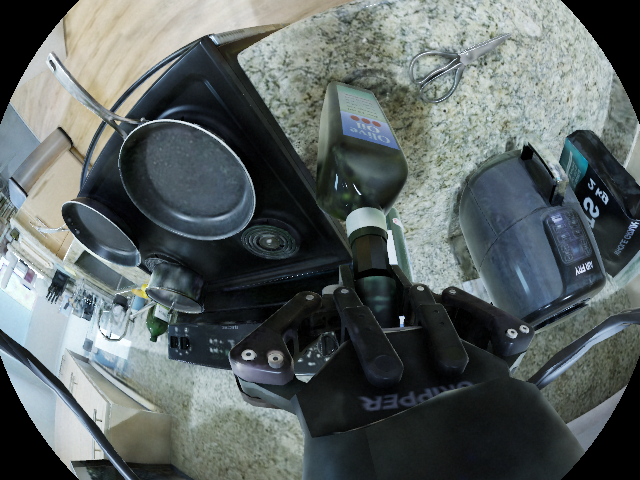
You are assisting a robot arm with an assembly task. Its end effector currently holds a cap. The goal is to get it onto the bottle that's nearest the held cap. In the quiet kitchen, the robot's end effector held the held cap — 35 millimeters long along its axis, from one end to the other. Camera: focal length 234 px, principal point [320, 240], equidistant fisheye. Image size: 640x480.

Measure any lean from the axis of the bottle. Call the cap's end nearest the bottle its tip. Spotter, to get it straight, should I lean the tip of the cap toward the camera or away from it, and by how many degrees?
Away from the camera, 4°
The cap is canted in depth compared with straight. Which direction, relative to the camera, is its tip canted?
Toward the camera
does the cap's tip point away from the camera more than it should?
no
